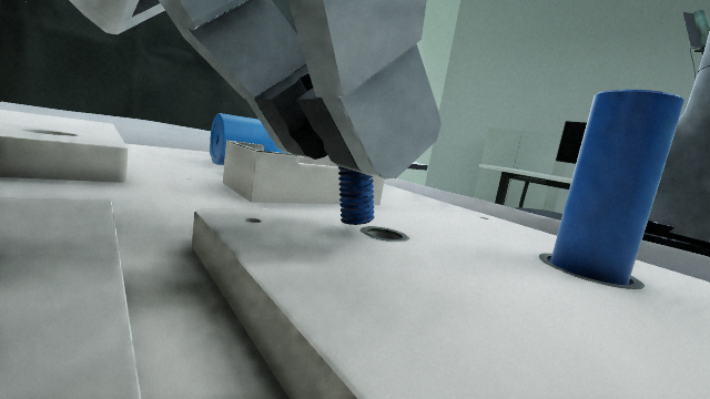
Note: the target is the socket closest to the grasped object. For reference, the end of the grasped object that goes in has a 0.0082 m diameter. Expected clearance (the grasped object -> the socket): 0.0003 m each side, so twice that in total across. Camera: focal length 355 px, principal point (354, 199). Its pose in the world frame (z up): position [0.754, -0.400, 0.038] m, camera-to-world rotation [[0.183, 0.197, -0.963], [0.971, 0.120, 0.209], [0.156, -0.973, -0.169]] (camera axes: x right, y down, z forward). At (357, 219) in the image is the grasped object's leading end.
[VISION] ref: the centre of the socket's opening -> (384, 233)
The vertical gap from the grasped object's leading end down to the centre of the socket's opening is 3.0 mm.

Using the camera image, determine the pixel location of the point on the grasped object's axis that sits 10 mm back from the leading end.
(356, 178)

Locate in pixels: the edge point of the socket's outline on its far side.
(384, 229)

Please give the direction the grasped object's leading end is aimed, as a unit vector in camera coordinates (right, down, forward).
[0.03, 0.96, 0.28]

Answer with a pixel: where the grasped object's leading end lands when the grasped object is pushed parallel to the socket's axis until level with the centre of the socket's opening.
(355, 230)

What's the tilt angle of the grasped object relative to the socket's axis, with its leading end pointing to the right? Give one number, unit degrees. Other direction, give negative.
10.3

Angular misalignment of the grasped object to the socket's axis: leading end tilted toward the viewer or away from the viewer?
Away

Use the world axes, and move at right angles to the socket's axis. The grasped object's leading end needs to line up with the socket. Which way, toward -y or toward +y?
+y

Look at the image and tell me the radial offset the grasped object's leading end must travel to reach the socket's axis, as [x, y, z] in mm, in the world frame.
[-0.3, 7.5, 0.0]

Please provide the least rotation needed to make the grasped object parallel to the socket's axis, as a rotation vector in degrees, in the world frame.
[-12, -4, 0]

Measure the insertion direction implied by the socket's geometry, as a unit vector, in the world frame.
[0.00, 0.00, -1.00]

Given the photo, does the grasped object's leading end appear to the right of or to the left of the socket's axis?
Left

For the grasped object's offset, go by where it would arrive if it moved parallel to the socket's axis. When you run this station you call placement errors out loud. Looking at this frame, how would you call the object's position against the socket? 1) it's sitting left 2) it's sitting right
1

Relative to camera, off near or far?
Near

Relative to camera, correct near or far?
Far
